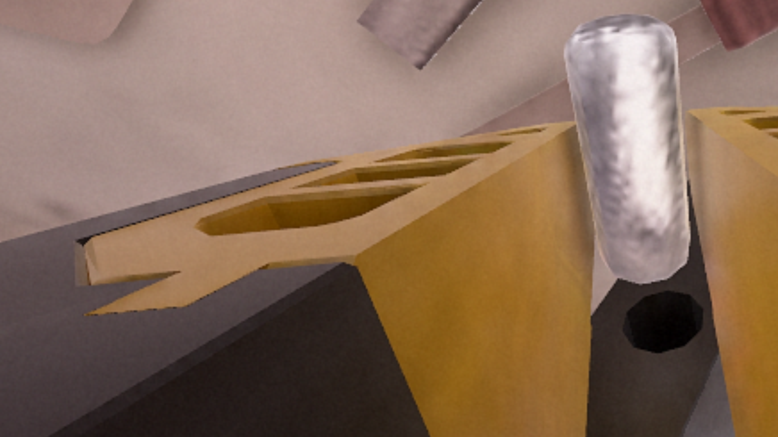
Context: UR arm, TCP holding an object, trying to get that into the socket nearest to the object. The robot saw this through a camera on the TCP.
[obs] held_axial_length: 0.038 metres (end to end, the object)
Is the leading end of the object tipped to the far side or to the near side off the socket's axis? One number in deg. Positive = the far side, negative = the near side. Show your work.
If it were straight, the object would be seen about 52° from end-on
It's seen about 48° from end-on
Its back end leans 52 - 48 = 4° to the near side, so its leading end points to the far side
Answer: 4
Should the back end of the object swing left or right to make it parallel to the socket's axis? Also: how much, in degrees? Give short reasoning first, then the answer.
Leading end at (647, 259)
30 mm back along its center line: (625, 82)
If it were straight, that would be at (607, 79)
The difference has a component of 16.9 px right
At about 7.78 px/mm, that's 16.9 / 7.78 = 2.2 mm
Its back end leans asin(2.2 / 30) = 4° that way, so its leading end points left
Answer: 4 deg left
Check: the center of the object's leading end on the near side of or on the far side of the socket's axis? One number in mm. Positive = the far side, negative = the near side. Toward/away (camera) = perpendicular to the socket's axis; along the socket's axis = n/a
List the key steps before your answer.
Leading end at (647, 259), socket at (663, 320)
Gap along the axis ≈ 18.0 mm
Pushed straight in, it lands at (665, 342)
Its miss has a component of 22.3 px to the near side
Scale that way ≈ 4.32 px/mm
Offset = 22.3 / 4.32 = 5.2 mm
Answer: -5.2
